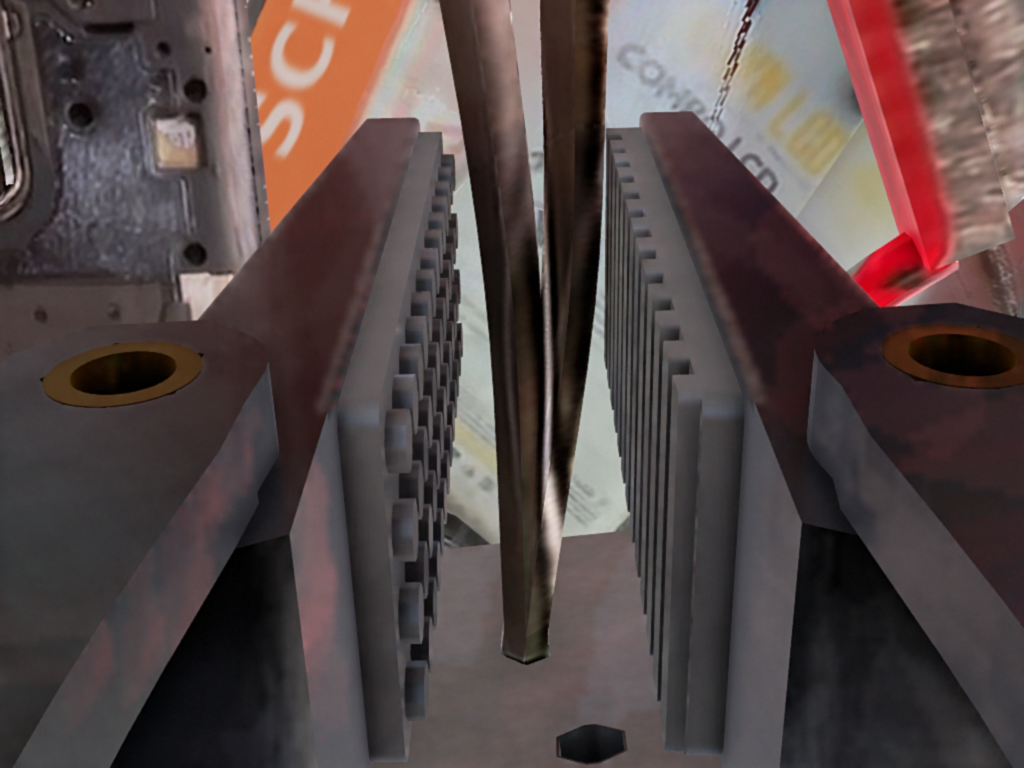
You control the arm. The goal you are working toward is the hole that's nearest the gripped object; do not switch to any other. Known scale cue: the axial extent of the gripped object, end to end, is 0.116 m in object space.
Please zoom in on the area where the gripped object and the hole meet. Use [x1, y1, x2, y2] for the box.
[330, 318, 780, 768]
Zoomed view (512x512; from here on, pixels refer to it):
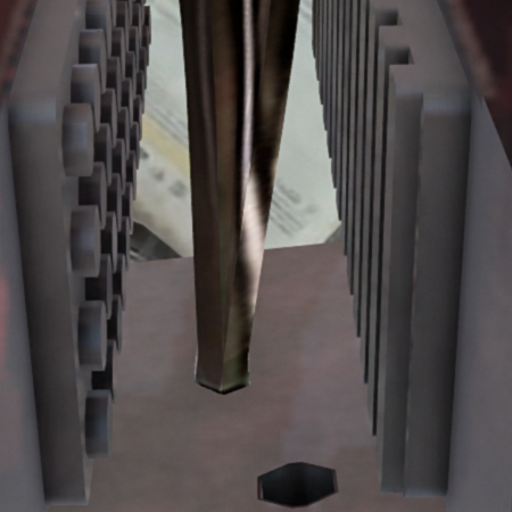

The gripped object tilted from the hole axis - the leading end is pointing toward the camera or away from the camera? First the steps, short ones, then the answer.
If it were straight, the gripped object would be seen about 60° from end-on
It's seen about 51° from end-on
Its back end leans 60 - 51 = 9° toward the camera, so its leading end points away from the camera
=> away

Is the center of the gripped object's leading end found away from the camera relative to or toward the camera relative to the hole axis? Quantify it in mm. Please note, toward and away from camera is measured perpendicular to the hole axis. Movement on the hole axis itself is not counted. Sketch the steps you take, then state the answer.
Leading end at (222, 377), hole at (297, 484)
Gap along the axis ≈ 11.8 mm
Pushed straight in, it lands at (236, 487)
Its miss has a component of 4.3 px away from the camera
Scale that way ≈ 6.22 px/mm
Offset = 4.3 / 6.22 = 0.7 mm
=> away, 0.7 mm

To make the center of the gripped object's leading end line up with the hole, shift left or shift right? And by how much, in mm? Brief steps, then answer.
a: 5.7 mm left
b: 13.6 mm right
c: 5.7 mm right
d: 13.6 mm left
Leading end at (222, 377), hole at (297, 484)
Gap along the axis ≈ 11.8 mm
Pushed straight in, it lands at (236, 487)
Its miss has a component of 60.7 px left
Scale that way ≈ 10.62 px/mm
Offset = 60.7 / 10.62 = 5.7 mm
=> c

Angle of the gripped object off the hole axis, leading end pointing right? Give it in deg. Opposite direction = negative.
-7

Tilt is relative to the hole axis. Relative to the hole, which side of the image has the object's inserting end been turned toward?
Left
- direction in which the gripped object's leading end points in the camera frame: [-0.01, 0.89, 0.45]
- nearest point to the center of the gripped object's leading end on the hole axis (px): (284, 373)
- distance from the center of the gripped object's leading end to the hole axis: 5.8 mm
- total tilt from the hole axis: 12 degrees
